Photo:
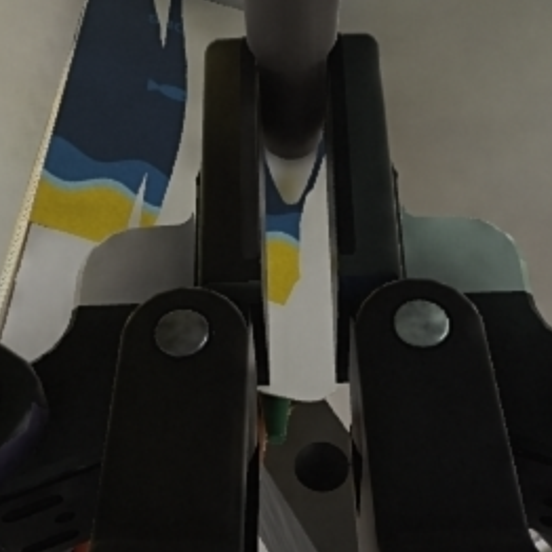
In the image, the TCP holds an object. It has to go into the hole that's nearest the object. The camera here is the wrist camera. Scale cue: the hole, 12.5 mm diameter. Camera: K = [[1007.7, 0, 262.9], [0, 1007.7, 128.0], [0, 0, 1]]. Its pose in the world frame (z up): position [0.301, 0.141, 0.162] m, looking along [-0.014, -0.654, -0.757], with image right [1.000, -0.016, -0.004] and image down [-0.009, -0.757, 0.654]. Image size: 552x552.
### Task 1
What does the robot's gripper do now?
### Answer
Tilt the object's back end 23° away from the camera, pivoting on its leading end. Shift the object 0.007 m right and 0.004 m away from the camera. Then slide it straight in.
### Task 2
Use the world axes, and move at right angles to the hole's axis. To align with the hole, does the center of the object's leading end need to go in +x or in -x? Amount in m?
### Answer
0.007 m +x
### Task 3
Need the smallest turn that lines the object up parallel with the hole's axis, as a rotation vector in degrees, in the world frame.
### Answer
[-23, 0, -1]
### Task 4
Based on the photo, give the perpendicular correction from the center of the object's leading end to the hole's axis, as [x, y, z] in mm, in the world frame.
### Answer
[7.1, 0.0, -3.4]
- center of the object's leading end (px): (291, 195)
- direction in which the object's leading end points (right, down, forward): [0.03, 0.43, 0.90]
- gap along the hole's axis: 0.089 m
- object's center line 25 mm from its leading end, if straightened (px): (291, 76)
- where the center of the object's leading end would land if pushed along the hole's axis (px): (290, 480)
